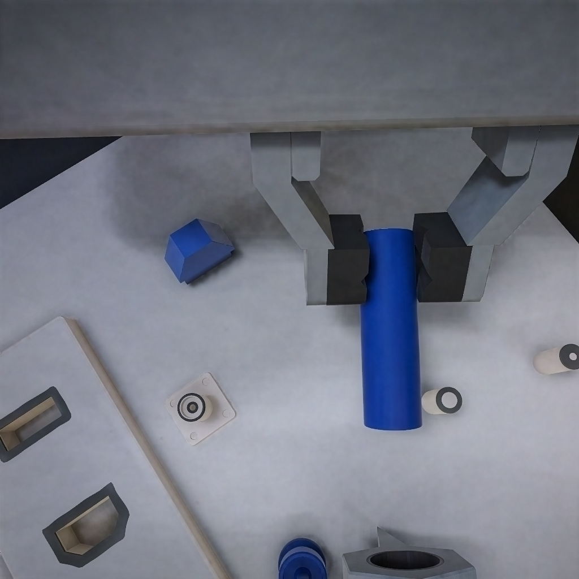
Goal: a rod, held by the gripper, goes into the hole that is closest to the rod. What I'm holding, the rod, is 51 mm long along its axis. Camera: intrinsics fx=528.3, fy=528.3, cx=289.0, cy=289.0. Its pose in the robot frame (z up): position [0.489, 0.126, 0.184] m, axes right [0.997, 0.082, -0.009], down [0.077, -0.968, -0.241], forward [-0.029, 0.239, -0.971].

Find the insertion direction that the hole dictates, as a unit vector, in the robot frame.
[0.12, -0.99, 0.00]

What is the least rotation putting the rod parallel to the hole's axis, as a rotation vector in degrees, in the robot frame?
[-10, -1, 1]

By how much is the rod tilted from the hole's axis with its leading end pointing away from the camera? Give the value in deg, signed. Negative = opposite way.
10

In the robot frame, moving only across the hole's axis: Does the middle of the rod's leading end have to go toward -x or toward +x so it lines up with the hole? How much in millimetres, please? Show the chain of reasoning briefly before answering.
Move to the right ≈ 0.2 mm, along [0.98, 0.11, 0.18]
Move further from the camera ≈ -2.1 mm, along [0.18, 0.02, -0.98]
x: 0.2 × 0.98 + -2.1 × 0.18 = -0.2 mm
Answer: -x, 0.2 mm

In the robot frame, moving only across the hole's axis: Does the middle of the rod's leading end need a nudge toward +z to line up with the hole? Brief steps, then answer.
Move to the right ≈ 0.2 mm, along [0.98, 0.11, 0.18]
Move further from the camera ≈ -2.1 mm, along [0.18, 0.02, -0.98]
z: 0.2 × 0.18 + -2.1 × -0.98 = 2.1 mm
Answer: Yes

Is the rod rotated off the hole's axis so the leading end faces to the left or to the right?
Left

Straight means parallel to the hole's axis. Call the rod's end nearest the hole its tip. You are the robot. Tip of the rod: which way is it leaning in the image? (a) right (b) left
b

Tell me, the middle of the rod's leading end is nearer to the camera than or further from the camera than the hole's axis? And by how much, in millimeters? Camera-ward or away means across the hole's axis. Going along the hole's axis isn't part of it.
Further, 2.1 mm

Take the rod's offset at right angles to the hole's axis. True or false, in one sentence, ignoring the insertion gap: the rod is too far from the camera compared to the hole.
True, it is too far from the camera.
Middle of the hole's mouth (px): [404, 559]
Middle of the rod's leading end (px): [393, 427]
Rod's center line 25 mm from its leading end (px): [389, 328]
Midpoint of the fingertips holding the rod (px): [387, 294]
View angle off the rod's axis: 79°

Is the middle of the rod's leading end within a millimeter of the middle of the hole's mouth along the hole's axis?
No
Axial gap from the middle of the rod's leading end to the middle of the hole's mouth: 30.3 mm
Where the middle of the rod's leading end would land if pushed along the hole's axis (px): [403, 557]
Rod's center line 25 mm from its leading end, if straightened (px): [385, 329]
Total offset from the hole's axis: 2.1 mm
